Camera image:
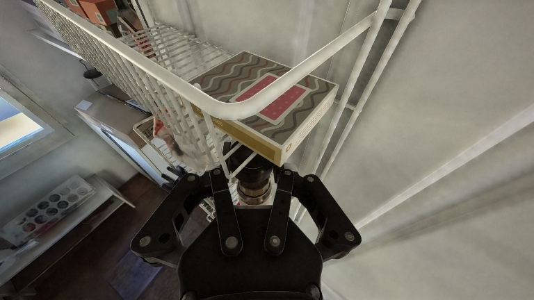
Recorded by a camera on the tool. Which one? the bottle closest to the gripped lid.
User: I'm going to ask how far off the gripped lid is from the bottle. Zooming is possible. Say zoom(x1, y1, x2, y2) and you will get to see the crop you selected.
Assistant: zoom(190, 130, 290, 230)
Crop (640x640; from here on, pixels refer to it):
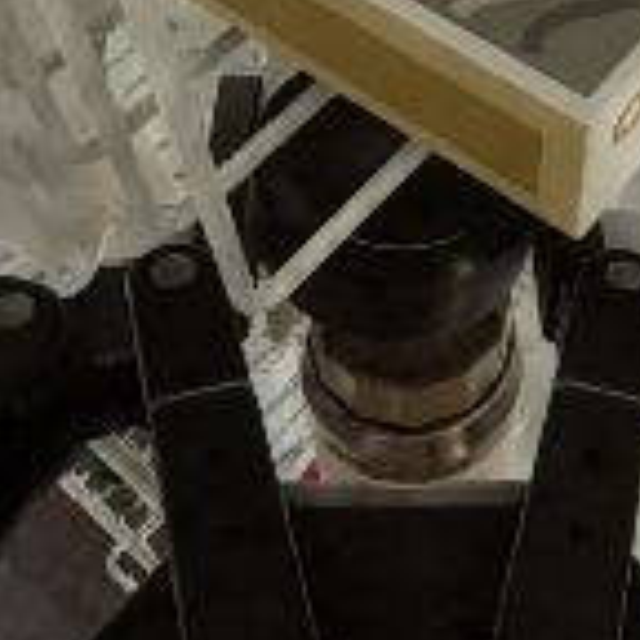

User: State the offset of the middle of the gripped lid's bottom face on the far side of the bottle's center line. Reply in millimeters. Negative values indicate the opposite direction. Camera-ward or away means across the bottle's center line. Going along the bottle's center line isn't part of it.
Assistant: -4.9

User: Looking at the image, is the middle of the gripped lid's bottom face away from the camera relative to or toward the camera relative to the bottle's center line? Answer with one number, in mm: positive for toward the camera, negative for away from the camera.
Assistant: +4.9

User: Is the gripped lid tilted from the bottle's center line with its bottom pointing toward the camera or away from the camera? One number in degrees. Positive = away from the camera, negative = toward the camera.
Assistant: +0.8

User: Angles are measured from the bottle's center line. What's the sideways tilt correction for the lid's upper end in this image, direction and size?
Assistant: Left, 4.5°

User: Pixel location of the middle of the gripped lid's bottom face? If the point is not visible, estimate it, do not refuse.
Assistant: [394, 219]

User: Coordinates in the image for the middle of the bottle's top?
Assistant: [408, 295]

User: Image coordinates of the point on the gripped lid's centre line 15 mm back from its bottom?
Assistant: [397, 164]

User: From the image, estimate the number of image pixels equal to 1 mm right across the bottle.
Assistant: 5.4

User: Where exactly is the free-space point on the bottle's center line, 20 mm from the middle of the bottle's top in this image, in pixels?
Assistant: [404, 236]

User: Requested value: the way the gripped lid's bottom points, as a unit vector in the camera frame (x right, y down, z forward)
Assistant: [-0.10, 0.61, 0.78]

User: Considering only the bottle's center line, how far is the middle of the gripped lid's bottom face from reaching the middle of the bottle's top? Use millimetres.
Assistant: 32.9 mm

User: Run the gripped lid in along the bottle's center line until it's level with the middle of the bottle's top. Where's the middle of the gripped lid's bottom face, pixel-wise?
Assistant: [402, 319]

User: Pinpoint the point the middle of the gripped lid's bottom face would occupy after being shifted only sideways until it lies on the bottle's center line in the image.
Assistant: [401, 193]
